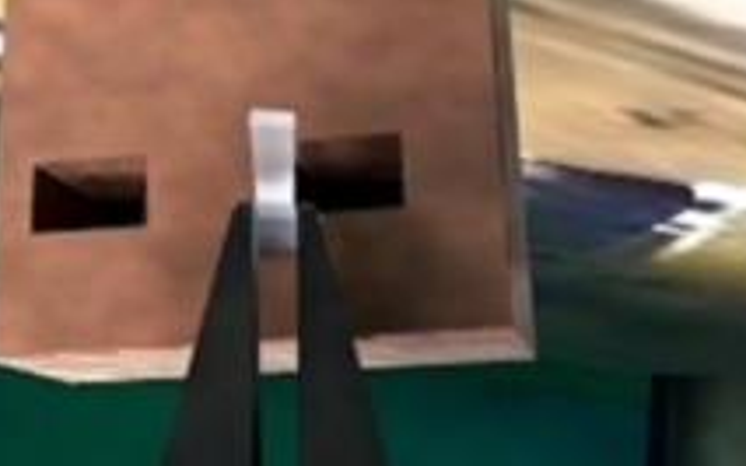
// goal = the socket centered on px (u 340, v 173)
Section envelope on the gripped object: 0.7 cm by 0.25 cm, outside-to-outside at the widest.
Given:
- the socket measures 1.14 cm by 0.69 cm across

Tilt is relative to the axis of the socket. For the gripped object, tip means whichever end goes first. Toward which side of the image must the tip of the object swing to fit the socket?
Right

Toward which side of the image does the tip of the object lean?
Left

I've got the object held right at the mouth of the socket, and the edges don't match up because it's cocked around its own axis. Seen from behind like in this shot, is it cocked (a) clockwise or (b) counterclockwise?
a

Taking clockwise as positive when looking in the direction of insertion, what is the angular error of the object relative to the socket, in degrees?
5°

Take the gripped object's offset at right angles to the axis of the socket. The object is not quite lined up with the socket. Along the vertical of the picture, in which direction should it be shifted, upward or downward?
Upward

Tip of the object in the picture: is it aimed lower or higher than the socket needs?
lower

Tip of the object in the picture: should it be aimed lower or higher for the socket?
higher

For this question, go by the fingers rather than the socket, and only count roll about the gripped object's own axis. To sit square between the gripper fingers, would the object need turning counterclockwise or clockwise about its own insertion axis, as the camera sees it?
Counterclockwise
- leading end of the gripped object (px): [277, 246]
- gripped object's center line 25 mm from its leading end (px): [272, 143]
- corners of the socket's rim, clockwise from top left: [278, 142], [400, 131], [404, 206], [279, 215]
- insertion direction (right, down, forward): [0.22, 0.34, 0.91]
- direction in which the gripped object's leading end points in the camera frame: [-0.01, 0.43, 0.90]
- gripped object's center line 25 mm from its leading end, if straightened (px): [189, 177]
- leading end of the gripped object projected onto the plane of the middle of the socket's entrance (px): [289, 255]
